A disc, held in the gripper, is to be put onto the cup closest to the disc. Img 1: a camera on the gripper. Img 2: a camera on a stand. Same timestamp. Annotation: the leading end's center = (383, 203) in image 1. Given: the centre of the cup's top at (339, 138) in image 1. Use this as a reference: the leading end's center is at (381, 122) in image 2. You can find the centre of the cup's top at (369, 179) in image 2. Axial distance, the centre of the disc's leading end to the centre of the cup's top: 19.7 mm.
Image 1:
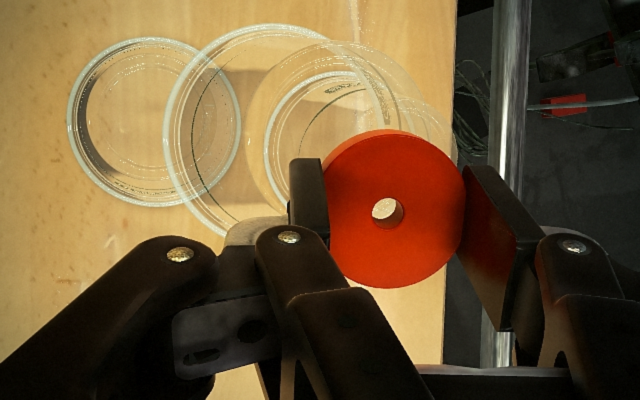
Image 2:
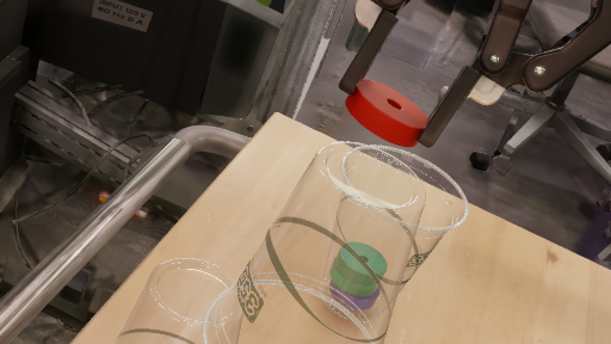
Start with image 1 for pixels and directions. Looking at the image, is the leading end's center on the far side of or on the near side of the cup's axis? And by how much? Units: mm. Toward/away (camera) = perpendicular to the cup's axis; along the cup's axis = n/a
8.7 mm to the far side
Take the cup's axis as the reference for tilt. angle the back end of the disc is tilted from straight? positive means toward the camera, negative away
+7°
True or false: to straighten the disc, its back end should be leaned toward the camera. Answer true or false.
false
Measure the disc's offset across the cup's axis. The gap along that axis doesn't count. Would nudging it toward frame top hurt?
No
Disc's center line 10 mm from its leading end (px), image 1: (390, 213)
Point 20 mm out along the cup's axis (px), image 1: (360, 139)
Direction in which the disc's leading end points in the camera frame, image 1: [-0.08, -0.22, 0.97]
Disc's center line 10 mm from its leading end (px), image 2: (392, 103)
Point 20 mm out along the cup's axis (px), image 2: (386, 142)
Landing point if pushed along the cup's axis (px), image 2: (365, 158)
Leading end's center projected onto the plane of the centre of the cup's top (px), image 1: (361, 196)
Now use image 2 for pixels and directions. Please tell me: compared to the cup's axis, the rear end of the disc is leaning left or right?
Right
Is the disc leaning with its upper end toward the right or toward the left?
Its upper end is leaning toward the right.
